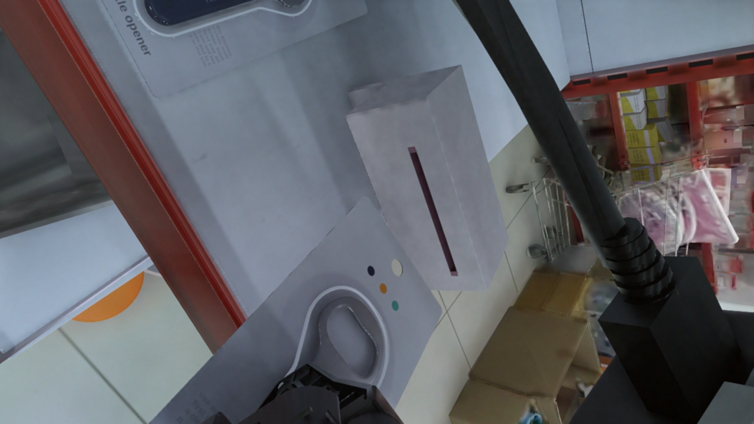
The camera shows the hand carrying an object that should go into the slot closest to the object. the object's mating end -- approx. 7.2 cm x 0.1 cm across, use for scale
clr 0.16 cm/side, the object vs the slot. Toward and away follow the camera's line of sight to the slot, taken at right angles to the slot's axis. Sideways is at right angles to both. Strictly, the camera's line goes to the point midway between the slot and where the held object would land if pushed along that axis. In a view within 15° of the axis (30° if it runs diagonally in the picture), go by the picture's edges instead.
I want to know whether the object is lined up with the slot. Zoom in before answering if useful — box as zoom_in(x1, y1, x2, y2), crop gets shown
zoom_in(220, 70, 560, 410)
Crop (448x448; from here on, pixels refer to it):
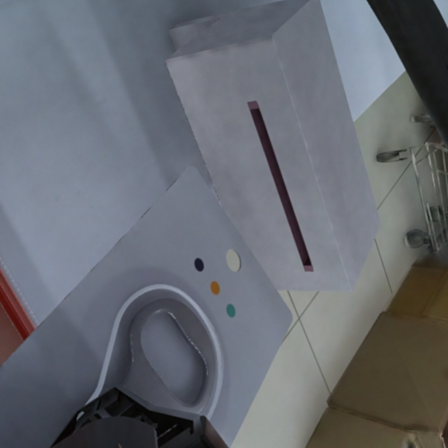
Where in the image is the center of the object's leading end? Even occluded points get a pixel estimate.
(244, 243)
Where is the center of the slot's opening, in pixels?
(282, 191)
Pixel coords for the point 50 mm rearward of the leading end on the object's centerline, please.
(183, 334)
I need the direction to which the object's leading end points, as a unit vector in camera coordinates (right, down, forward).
[0.42, -0.50, 0.76]
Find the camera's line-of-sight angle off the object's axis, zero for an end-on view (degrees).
43.0°
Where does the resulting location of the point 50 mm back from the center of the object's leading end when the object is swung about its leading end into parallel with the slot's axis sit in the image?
(181, 336)
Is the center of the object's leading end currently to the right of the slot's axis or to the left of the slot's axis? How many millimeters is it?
left, 1 mm
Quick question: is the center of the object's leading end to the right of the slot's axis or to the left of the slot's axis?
left
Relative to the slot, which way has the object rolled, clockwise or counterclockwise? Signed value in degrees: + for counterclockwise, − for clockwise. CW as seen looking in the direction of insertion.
15.0
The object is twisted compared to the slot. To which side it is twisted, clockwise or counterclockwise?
Counterclockwise
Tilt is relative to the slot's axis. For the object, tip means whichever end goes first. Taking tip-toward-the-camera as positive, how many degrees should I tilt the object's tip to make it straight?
1.7 degrees
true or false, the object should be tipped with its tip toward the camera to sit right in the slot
true
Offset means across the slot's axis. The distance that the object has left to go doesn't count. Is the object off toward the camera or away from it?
away
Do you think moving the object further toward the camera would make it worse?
No
